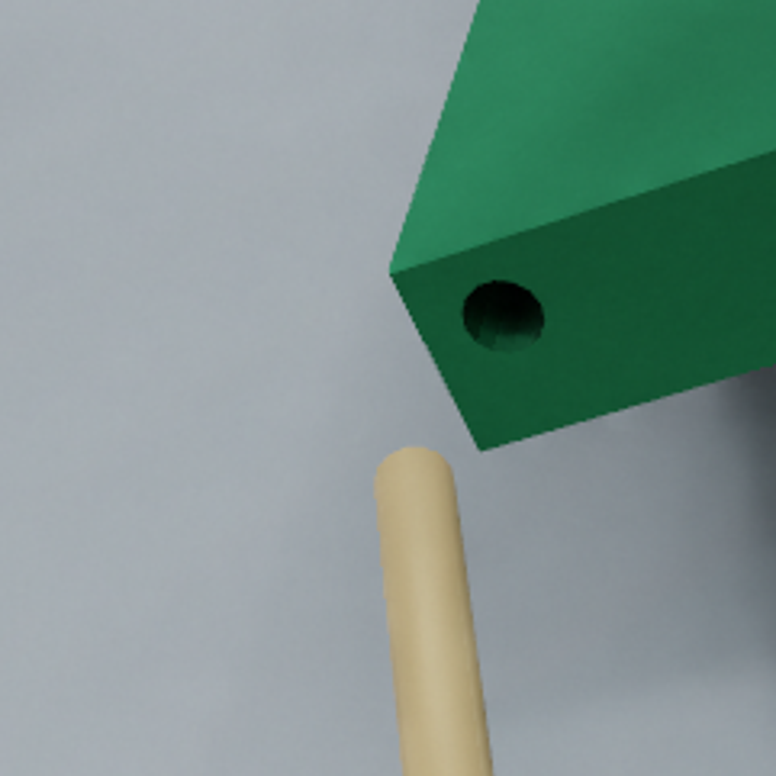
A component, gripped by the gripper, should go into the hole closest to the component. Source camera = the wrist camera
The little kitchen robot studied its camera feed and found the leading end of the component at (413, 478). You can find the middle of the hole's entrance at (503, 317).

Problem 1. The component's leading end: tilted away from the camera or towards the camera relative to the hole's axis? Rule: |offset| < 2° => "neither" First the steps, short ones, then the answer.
Leading end at (413, 478)
20 mm back along its center line: (434, 661)
If it were straight, that would be at (352, 680)
The difference has a component of 35.2 px towards the camera
At about 14.44 px/mm, that's 35.2 / 14.44 = 2.4 mm
Its tail end leans asin(2.4 / 20) = 7° that way, so its leading end points away from the camera
So: away

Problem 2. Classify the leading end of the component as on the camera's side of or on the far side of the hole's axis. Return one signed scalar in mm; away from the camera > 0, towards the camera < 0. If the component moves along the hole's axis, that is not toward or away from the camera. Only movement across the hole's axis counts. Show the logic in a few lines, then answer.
Leading end at (413, 478), hole at (503, 317)
Gap along the axis ≈ 32.3 mm
Pushed straight in, it lands at (496, 205)
Its miss has a component of 105.1 px towards the camera
Scale that way ≈ 13.06 px/mm
Offset = 105.1 / 13.06 = 8.0 mm
So: -8.0
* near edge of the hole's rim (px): (513, 282)
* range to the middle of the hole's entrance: 25.2 cm
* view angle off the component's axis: 30°
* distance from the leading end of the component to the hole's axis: 8.4 mm
